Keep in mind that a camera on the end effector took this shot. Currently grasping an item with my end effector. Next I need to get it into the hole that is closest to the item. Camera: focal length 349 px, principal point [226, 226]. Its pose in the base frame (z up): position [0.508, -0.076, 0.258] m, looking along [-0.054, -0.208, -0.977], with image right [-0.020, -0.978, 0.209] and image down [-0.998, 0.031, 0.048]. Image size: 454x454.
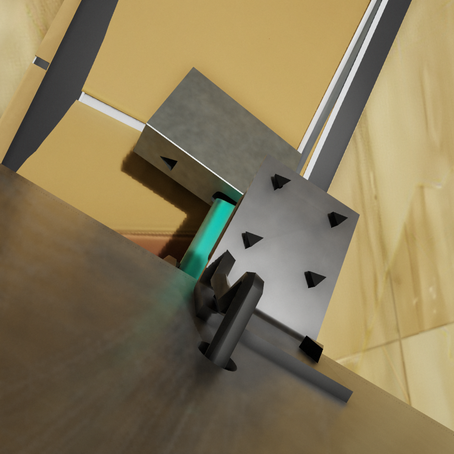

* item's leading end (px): [233, 209]
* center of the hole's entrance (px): [230, 206]
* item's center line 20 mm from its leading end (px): [219, 237]
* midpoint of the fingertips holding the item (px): [189, 302]
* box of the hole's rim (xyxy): [210, 191, 251, 221]
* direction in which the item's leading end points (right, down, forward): [0.37, -0.74, 0.56]
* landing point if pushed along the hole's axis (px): [233, 209]
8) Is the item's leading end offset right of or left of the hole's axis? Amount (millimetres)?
1.9 mm right
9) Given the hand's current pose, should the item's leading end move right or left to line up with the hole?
left
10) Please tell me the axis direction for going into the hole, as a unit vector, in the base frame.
[0.71, -0.49, -0.50]
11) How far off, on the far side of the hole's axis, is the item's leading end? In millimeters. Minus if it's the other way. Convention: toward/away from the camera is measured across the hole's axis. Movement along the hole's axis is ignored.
0.8
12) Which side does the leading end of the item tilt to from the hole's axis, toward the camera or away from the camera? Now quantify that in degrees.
0.6° away
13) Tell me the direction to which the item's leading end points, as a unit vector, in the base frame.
[0.70, -0.50, -0.50]
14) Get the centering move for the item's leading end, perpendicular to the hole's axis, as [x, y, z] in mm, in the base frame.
[1.3, 1.5, 0.3]
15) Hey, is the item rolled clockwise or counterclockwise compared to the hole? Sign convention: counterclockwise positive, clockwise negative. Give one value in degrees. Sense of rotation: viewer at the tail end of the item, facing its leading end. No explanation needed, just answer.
14.2
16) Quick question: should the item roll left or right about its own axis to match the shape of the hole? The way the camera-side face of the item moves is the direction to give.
right
